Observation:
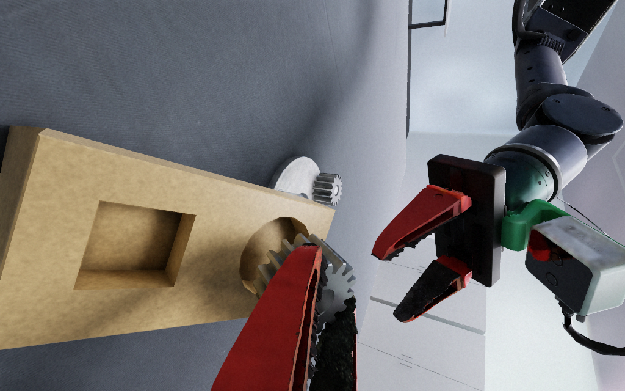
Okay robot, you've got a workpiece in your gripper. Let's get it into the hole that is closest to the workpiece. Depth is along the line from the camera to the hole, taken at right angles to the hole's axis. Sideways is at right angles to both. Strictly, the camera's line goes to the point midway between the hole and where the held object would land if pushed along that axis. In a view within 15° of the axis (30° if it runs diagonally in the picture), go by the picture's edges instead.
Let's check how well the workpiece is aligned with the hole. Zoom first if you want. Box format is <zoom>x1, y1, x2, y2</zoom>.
<zoom>230, 190, 380, 340</zoom>
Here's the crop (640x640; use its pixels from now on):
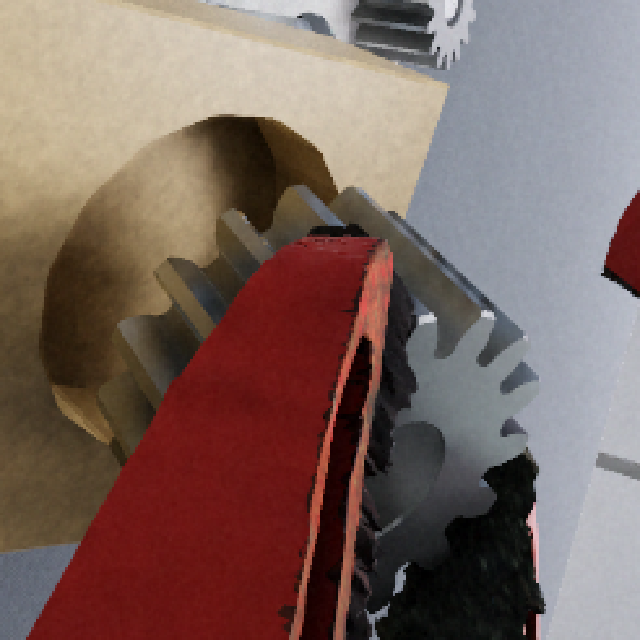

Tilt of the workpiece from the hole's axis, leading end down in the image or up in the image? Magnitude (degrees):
Up, 11°

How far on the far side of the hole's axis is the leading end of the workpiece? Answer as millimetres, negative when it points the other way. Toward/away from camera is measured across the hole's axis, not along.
4.2
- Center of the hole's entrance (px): (205, 283)
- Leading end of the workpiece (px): (265, 335)
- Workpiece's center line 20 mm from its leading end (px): (358, 452)
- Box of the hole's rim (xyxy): [39, 116, 341, 448]
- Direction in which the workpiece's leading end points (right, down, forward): [-0.54, -0.42, 0.73]
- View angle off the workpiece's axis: 51°
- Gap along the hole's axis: 9.3 mm
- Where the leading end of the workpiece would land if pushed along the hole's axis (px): (222, 302)
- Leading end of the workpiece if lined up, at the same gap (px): (249, 316)
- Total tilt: 11°
